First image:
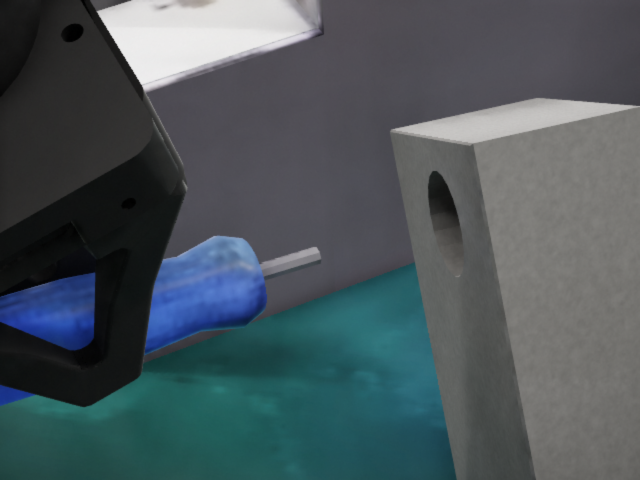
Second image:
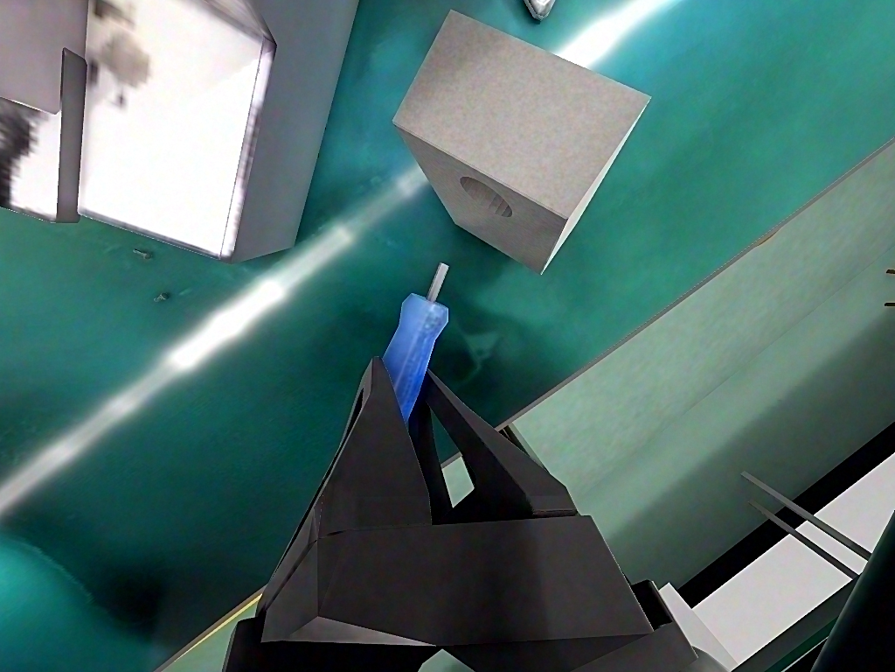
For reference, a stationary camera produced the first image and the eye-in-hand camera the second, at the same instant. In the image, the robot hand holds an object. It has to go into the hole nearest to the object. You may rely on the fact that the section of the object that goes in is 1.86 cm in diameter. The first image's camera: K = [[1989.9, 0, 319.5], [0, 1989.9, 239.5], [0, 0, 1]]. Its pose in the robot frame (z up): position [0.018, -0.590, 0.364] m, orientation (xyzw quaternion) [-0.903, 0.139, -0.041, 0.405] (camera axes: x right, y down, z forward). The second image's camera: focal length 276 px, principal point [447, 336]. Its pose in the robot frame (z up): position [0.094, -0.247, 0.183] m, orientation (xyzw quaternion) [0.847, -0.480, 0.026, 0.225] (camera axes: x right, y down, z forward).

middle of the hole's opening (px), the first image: [445, 223]
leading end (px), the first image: [317, 255]
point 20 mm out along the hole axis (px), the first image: [359, 243]
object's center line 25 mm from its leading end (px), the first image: [212, 287]
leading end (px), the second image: [444, 264]
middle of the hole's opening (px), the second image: [485, 198]
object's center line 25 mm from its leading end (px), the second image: [422, 320]
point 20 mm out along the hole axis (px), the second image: [457, 243]
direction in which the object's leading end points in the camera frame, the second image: [0.38, -0.91, -0.18]
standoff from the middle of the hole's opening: 30 mm
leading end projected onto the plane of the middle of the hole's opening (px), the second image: [485, 198]
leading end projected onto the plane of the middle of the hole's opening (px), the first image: [445, 225]
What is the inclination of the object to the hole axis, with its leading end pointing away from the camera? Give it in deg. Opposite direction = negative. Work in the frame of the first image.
+9
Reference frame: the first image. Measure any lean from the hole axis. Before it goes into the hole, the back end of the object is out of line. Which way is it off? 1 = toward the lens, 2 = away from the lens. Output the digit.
1
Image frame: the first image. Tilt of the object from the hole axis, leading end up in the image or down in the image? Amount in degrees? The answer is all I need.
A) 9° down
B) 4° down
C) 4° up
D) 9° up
C
